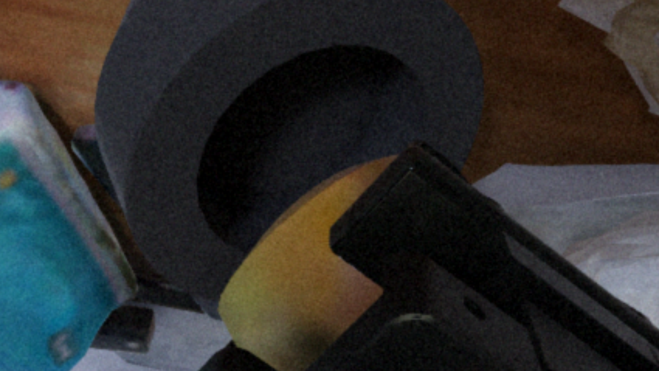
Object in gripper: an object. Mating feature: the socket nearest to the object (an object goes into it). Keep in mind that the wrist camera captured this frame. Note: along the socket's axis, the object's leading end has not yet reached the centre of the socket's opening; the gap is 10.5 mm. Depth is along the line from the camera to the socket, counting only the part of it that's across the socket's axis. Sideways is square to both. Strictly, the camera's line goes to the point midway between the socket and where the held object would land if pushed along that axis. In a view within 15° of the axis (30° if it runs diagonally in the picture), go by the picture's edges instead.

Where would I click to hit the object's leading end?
(311, 228)

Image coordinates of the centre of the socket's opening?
(318, 158)

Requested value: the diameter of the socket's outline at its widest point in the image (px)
257 px

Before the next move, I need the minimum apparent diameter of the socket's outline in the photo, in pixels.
182 px

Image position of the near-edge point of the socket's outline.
(261, 74)

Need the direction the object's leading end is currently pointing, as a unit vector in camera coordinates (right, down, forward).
[-0.60, -0.66, 0.46]

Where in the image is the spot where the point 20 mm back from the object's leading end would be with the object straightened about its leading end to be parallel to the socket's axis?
(347, 283)

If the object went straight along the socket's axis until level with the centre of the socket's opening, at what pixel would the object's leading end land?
(294, 203)

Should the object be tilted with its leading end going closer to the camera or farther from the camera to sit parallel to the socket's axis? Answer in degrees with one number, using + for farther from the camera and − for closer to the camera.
22.9

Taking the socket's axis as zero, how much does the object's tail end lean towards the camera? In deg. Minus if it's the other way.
-22.9

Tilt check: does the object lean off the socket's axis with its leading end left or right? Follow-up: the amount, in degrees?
Left, 5.5°

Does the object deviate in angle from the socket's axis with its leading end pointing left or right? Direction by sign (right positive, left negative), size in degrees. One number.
-5.5

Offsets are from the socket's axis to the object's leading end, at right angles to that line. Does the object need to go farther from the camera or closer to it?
Closer to the camera, by 8.4 mm.

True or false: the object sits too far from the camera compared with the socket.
True
